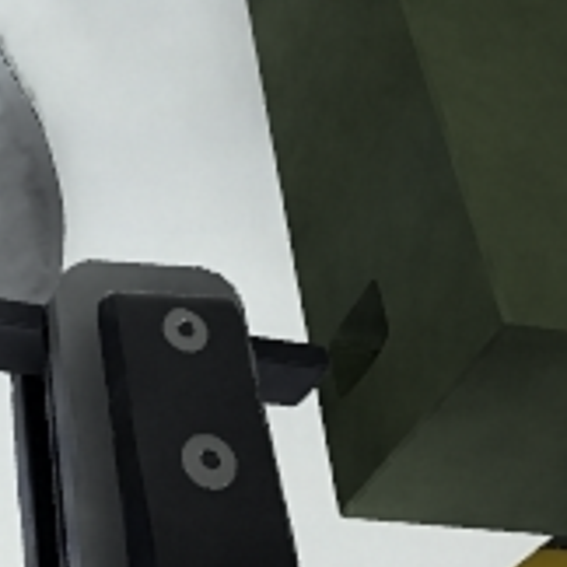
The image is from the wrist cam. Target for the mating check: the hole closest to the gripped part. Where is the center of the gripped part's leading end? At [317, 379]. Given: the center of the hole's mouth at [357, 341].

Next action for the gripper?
Swing the gripped part's tail end 4° toward the bottom of the picture, pivoting on its leading end. Shift the gripped part 5 mm toward the top of the picture and 5 mm to the near side. Then slide it straight in.

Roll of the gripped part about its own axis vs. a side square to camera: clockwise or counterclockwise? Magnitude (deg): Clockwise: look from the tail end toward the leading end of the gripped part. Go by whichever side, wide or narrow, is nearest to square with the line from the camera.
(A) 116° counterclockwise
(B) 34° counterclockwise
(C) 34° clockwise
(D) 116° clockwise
B

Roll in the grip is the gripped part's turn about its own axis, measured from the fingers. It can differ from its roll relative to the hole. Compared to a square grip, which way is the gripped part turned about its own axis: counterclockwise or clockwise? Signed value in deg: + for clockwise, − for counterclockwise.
+1

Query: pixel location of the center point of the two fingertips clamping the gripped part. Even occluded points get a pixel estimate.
[120, 325]

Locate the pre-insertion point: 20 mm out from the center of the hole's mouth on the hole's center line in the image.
[198, 321]

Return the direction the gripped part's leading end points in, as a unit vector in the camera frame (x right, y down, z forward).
[0.95, 0.23, 0.21]

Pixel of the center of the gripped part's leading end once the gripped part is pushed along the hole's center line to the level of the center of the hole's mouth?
[335, 381]
